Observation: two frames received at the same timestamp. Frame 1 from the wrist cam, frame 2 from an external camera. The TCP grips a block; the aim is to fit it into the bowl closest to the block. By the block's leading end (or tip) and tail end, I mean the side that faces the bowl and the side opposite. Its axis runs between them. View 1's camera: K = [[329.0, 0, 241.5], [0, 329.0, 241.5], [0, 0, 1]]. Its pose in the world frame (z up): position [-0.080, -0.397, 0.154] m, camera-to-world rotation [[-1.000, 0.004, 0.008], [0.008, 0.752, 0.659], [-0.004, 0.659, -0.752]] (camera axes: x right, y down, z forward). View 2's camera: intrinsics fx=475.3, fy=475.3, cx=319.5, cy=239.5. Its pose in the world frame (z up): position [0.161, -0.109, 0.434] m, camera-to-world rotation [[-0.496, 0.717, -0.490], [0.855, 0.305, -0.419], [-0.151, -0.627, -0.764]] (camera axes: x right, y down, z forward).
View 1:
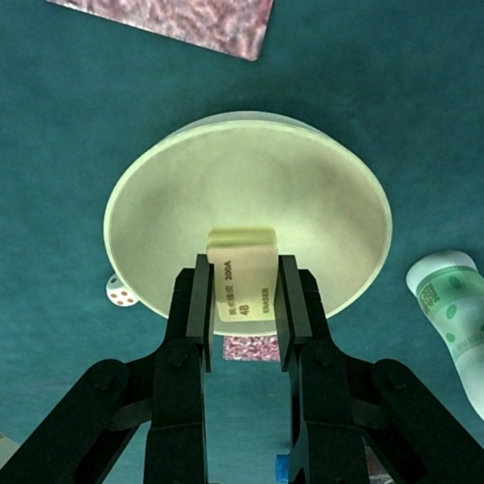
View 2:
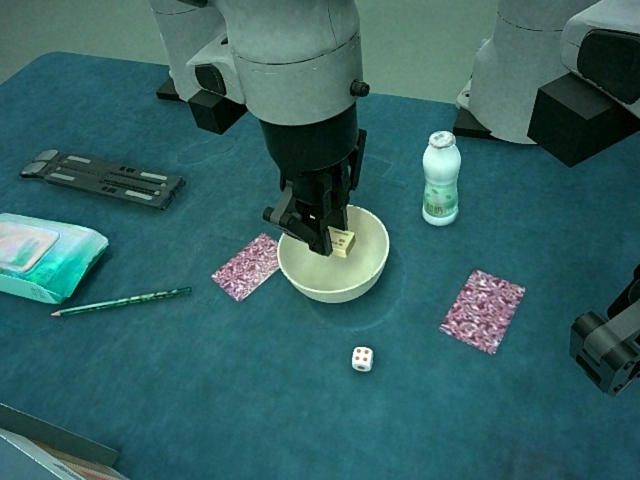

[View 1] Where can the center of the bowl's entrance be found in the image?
[247, 259]
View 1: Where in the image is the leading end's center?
[245, 265]
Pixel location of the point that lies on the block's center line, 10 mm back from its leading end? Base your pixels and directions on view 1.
[245, 283]
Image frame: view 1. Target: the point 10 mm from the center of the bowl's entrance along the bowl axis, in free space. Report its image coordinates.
[247, 276]
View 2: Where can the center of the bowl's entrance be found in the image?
[332, 244]
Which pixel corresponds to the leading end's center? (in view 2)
[332, 244]
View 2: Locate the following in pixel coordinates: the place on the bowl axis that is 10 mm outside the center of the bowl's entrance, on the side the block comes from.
[331, 238]
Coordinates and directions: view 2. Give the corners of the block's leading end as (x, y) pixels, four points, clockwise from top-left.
[319, 230], [356, 240], [346, 259], [308, 248]
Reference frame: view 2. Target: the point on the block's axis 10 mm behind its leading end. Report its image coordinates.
[331, 238]
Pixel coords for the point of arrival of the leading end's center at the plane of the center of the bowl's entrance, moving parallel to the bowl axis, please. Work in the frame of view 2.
[333, 245]
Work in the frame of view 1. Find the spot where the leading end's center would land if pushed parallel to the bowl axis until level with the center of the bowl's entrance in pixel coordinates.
[245, 261]
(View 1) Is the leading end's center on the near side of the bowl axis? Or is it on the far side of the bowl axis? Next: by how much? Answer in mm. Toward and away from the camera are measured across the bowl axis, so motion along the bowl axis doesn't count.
1.3 mm to the far side
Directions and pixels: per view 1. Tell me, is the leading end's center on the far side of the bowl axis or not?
Yes
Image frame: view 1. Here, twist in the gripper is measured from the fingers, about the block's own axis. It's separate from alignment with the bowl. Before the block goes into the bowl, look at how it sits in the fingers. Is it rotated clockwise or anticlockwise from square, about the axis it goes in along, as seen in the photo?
It's rotated anticlockwise from square.
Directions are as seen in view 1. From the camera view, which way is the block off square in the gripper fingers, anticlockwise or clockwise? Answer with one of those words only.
anticlockwise
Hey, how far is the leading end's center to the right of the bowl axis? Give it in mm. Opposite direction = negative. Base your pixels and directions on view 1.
-0.9
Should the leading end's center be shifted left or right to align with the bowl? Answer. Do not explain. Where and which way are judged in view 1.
Right
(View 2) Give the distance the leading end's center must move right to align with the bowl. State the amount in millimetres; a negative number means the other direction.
-0.5
